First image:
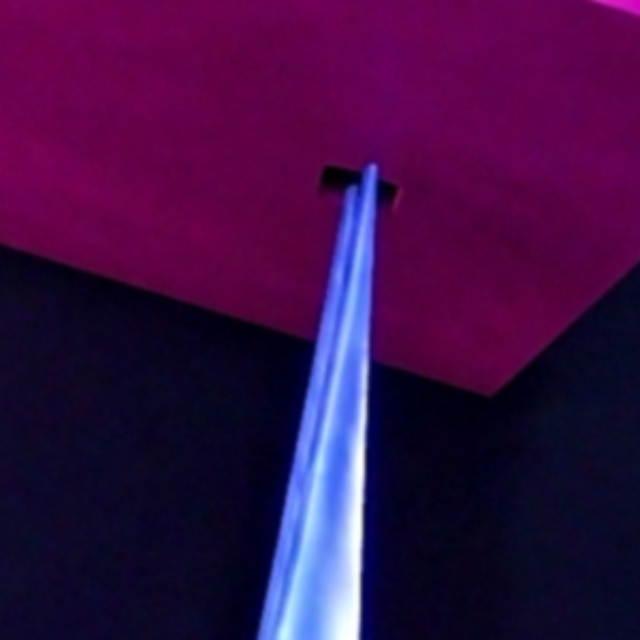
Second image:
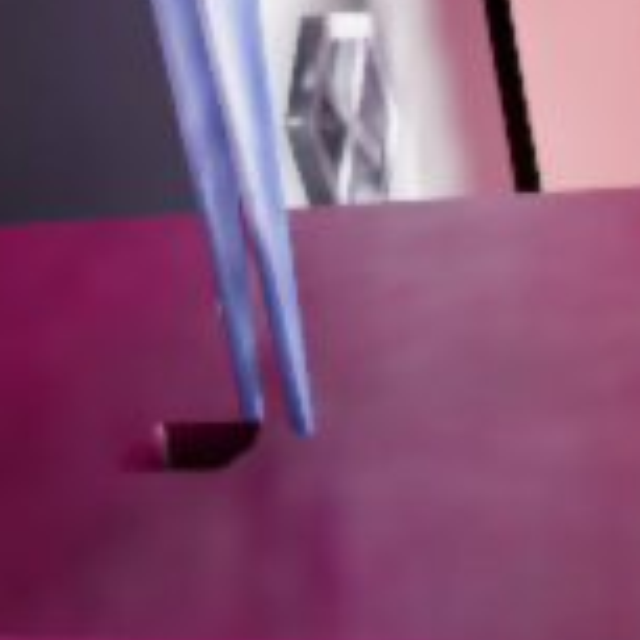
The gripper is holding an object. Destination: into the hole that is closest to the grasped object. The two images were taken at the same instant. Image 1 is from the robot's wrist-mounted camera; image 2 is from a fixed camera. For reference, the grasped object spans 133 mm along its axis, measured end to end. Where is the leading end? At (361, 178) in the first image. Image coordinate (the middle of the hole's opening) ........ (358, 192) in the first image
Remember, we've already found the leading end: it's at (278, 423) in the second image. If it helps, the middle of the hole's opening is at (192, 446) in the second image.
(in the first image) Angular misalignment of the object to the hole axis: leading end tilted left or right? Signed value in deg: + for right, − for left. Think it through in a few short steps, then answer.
Leading end at (361, 178)
20 mm back along its center line: (328, 467)
If it were straight, that would be at (278, 466)
The difference has a component of 47.9 px right
At about 16.38 px/mm, that's 47.9 / 16.38 = 2.9 mm
Its back end leans asin(2.9 / 20) = 8° that way, so its leading end points left
=> -8
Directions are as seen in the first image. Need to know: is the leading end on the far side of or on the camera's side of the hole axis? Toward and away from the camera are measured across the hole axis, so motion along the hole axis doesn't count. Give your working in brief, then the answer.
The first image: leading end at (361, 178), hole at (358, 192)
The second image: leading end at (278, 423), hole at (192, 446)
Let g be the gap along the axis, d the offset away from the first image's camera, and s the offset to the right in the first image
s ≈ 0.0 mm
In the first image it looks -1.0 mm out along the axis: 0.92 g + 0.38 d = -1.0
In the second image it looks 4.9 mm across the axis (right is positive): -0.89 d - 0.46 s = 4.9
Solving: g = 1.2 mm, d = -5.5 mm
=> Camera's side
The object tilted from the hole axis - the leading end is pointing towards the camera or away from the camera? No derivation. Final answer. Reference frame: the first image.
Away
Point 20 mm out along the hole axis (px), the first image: (280, 462)
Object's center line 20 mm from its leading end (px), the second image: (226, 100)
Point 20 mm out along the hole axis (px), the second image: (111, 110)
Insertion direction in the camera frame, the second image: [0.21, 0.88, 0.42]
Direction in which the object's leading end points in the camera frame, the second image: [0.14, 0.80, 0.59]
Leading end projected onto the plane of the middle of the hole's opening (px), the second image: (282, 443)
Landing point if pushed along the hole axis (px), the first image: (366, 163)
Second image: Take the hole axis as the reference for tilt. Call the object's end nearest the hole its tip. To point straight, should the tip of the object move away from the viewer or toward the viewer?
toward
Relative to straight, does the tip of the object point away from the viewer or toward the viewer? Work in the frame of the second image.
away
